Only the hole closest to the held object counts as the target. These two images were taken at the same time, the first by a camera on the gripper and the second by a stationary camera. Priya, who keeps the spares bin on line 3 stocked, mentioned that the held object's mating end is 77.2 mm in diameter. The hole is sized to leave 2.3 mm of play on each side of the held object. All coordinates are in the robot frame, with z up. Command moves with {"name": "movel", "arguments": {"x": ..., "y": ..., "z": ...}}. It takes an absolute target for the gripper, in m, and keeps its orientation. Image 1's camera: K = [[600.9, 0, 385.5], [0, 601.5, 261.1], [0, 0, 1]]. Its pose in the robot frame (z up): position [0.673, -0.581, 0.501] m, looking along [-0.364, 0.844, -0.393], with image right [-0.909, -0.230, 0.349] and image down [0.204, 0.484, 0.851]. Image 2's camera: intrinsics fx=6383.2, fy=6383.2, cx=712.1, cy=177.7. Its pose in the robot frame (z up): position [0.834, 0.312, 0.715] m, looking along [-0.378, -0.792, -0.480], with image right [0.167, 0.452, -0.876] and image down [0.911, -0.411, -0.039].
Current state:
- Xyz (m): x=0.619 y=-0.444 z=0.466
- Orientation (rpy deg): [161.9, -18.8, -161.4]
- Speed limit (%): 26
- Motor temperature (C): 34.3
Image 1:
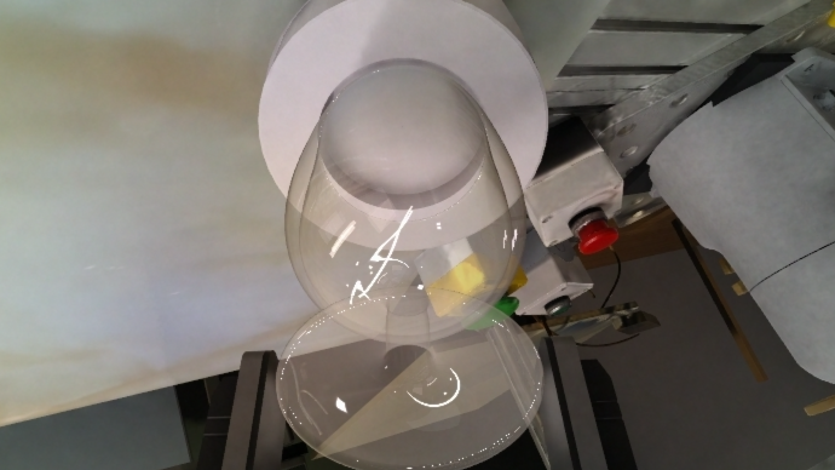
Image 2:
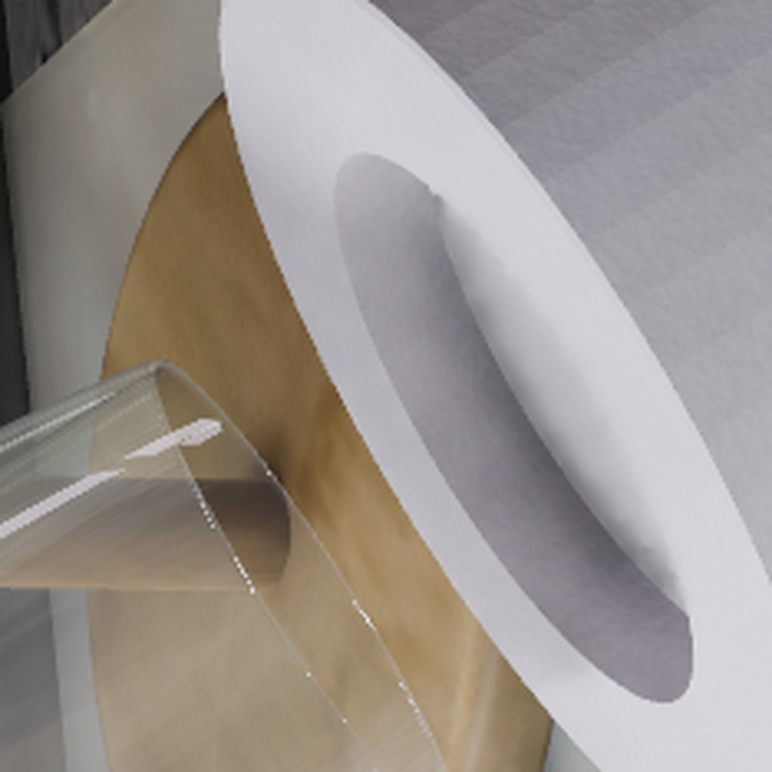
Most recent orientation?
[161.9, -18.8, -161.4]
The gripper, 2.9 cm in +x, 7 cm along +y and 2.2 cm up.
{"name": "movel", "arguments": {"x": 0.648, "y": -0.374, "z": 0.488}}
